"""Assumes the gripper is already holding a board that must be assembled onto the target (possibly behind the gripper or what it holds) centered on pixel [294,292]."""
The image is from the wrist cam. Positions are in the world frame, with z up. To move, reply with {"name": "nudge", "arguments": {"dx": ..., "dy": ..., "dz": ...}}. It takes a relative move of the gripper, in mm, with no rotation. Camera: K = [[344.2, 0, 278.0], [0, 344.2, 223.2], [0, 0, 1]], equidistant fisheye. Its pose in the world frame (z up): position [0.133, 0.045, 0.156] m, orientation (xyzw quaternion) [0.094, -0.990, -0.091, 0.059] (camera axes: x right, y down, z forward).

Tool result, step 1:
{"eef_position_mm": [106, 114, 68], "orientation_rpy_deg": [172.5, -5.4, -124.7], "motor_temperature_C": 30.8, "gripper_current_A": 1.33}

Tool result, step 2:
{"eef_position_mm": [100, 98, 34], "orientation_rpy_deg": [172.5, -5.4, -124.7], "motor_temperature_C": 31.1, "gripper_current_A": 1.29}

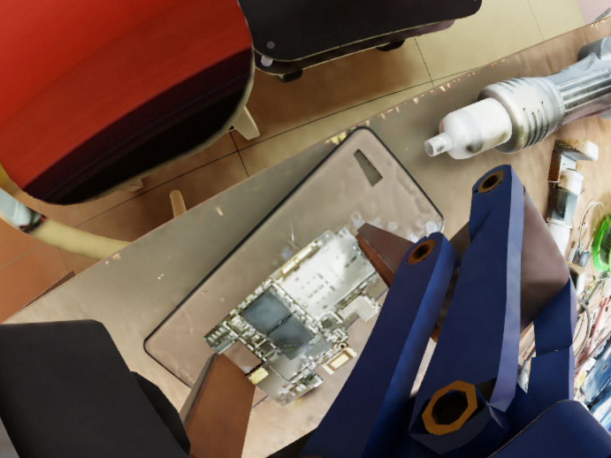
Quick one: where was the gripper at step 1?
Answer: [106, 114, 68]
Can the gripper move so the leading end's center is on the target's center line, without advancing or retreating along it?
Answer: {"name": "nudge", "arguments": {"dx": -2, "dy": 3, "dz": 0}}
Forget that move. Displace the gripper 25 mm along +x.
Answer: {"name": "nudge", "arguments": {"dx": 25, "dy": 0, "dz": 0}}
